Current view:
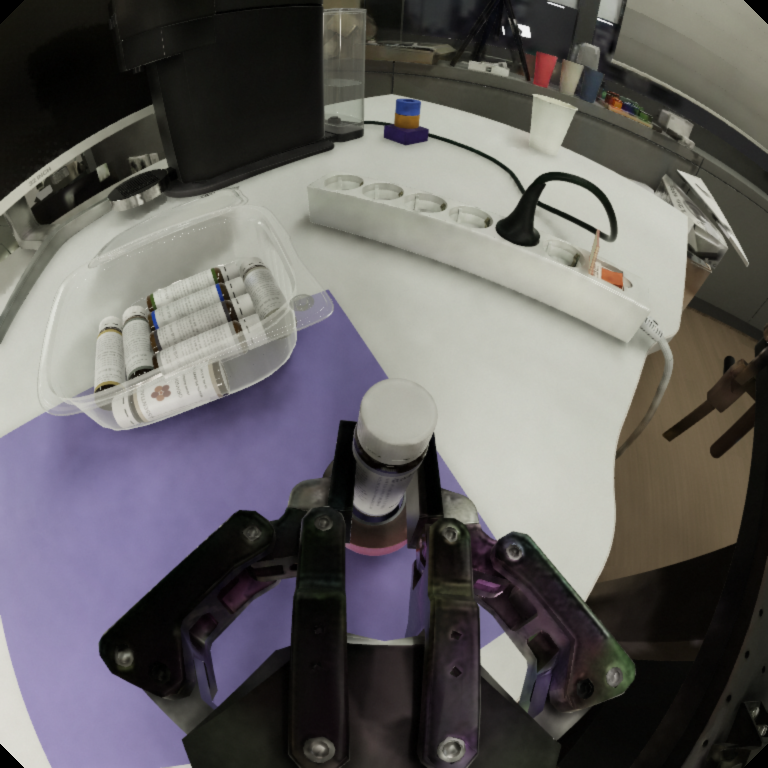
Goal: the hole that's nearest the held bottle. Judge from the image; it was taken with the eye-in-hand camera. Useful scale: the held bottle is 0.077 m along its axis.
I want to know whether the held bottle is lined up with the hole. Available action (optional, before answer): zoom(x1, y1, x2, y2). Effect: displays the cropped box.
zoom(310, 410, 460, 560)
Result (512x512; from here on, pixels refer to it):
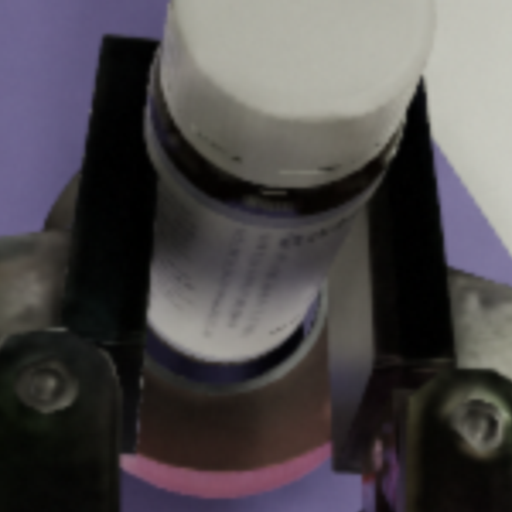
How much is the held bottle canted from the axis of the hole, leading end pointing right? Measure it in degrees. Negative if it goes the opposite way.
-4
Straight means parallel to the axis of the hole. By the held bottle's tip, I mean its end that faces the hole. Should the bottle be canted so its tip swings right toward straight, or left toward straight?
Right
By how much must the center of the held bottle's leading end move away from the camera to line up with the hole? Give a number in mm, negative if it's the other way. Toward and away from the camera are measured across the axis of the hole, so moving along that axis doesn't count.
+0.2
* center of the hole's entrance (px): (222, 288)
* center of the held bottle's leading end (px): (220, 284)
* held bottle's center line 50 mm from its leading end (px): (266, 135)
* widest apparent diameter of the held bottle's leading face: 174 px
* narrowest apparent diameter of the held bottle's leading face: 163 px
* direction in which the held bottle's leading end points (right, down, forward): [-0.11, 0.56, 0.82]
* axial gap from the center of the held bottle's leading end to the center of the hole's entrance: 2.4 mm
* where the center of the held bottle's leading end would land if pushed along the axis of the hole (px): (220, 289)
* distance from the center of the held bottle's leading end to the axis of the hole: 0.3 mm
